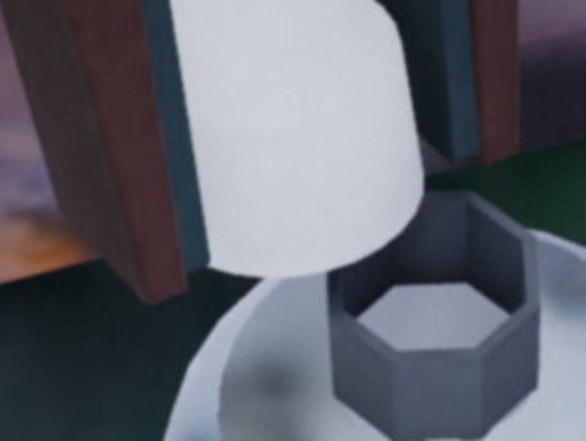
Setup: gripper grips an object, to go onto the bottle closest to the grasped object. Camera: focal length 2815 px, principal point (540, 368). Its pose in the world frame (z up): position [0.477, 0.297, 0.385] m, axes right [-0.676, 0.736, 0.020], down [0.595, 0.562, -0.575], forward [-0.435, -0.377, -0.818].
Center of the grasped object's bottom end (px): (286, 187)
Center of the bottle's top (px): (433, 273)
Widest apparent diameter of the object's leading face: 277 px
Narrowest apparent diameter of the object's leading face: 173 px
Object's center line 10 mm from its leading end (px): (277, 109)
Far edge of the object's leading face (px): (285, 103)
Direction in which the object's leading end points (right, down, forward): [0.03, 0.73, 0.68]
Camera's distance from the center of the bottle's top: 29.2 cm
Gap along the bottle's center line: 8.3 mm
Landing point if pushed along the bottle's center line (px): (290, 237)

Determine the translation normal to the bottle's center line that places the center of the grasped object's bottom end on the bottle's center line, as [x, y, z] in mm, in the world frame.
[-6.9, 14.0, 0.0]

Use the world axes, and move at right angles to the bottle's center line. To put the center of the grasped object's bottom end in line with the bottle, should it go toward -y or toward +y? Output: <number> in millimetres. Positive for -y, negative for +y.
-14.0

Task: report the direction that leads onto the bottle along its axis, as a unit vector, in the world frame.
[0.00, 0.00, -1.00]

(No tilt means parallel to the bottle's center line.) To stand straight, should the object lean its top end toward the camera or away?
toward

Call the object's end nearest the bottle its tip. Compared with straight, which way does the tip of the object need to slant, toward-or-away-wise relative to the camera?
Away from the camera

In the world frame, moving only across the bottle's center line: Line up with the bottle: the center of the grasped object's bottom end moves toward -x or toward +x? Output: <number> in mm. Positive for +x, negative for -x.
-6.9

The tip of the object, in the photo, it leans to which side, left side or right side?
right

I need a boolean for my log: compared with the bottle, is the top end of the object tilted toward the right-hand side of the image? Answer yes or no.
no

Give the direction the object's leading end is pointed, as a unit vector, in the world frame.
[0.12, 0.17, -0.98]

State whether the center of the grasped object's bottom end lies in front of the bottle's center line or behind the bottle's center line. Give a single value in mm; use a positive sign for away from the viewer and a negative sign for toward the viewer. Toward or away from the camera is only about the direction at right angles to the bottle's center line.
+5.6

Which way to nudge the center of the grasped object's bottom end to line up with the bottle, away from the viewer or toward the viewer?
Toward
